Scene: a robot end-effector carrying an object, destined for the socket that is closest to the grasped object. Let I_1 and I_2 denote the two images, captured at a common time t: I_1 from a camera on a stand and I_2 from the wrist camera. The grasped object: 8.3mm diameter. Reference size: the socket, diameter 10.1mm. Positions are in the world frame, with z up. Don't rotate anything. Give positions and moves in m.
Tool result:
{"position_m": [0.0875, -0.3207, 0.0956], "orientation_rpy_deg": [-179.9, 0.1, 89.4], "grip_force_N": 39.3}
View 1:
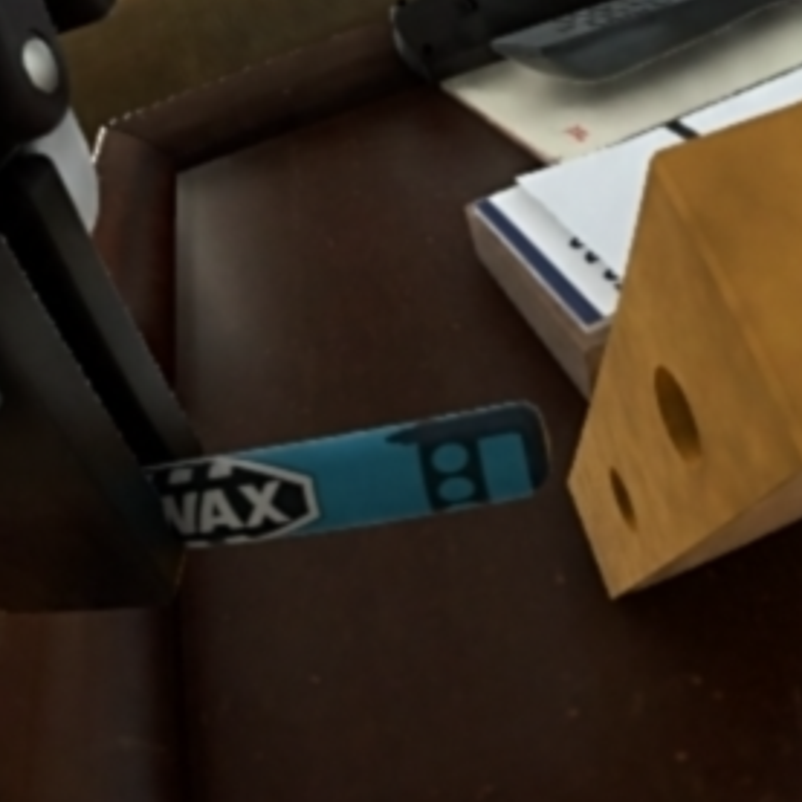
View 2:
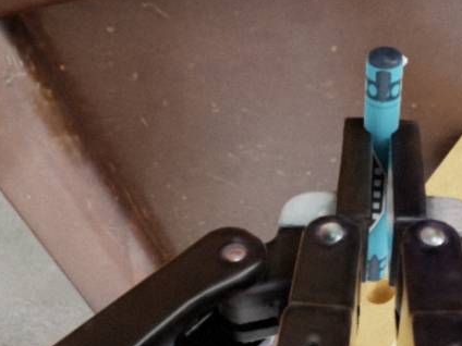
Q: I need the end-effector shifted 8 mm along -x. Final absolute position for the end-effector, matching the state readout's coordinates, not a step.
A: [0.0795, -0.3207, 0.0956]
